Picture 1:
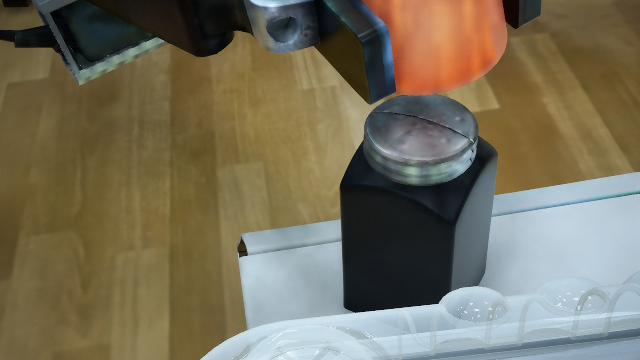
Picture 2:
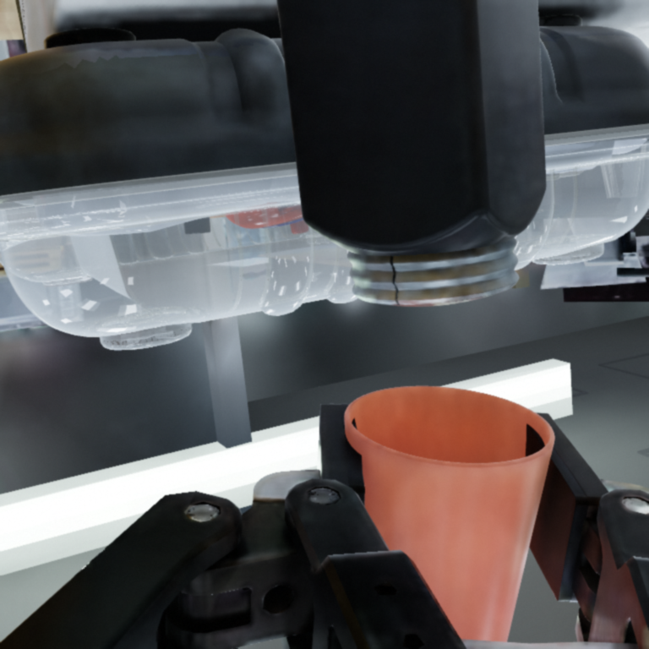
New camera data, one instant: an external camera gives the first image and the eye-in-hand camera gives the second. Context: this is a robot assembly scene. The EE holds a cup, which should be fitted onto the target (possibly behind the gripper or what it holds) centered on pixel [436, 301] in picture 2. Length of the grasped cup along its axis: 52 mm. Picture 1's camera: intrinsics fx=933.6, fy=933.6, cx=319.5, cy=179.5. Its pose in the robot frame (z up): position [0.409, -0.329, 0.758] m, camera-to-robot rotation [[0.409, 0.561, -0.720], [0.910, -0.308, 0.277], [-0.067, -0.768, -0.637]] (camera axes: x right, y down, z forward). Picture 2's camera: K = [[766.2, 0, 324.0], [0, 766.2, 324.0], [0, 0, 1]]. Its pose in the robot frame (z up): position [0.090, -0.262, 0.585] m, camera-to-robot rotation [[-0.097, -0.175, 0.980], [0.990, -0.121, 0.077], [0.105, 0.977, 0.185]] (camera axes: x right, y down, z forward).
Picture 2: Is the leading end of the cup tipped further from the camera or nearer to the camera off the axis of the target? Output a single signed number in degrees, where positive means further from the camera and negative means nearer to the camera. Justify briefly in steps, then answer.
Leading end at [448, 418]
30 mm back along its center line: [436, 556]
If it were straight, that would be at [459, 560]
The difference has a component of 2.9 px further from the camera
At about 2.44 px/mm, that's 2.9 / 2.44 = 1.2 mm
Its rear end leans asin(1.2 / 30) = 2° that way, so its leading end points nearer to the camera
Answer: -2

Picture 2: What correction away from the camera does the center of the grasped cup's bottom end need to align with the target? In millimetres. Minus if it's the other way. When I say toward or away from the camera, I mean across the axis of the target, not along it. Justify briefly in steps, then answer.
Picture 2: leading end at [448, 418], target at [436, 301]
Picture 1: leading end at [424, 42], target at [418, 115]
Let g be the gap along the axis, d the offset away from picture 2's camera, and s the offset to the right in picture 2
s ≈ 0.4 mm
In picture 2 it looks 22.7 mm out along the axis: 0.99 g - 0.17 d = 22.7
In picture 1 it looks 1.5 mm across the axis (right is positive): 0.67 d + 0.74 s = 1.5
Solving: g = 23.2 mm, d = 1.8 mm
Answer: -1.8

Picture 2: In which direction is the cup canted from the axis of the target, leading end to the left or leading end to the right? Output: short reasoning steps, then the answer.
Leading end at [448, 418]
30 mm back along its center line: [436, 556]
If it were straight, that would be at [459, 560]
The difference has a component of 22.3 px to the left
At about 4.98 px/mm, that's 22.3 / 4.98 = 4.5 mm
Its rear end leans asin(4.5 / 30) = 9° that way, so its leading end points to the right
Answer: Right
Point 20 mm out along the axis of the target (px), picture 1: [418, 51]
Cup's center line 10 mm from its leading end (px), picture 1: [421, 10]
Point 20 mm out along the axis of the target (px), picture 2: [444, 404]
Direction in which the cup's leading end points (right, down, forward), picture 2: [0.04, -0.97, -0.24]
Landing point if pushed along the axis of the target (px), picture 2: [438, 300]
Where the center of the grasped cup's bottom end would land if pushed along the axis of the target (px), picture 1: [424, 117]
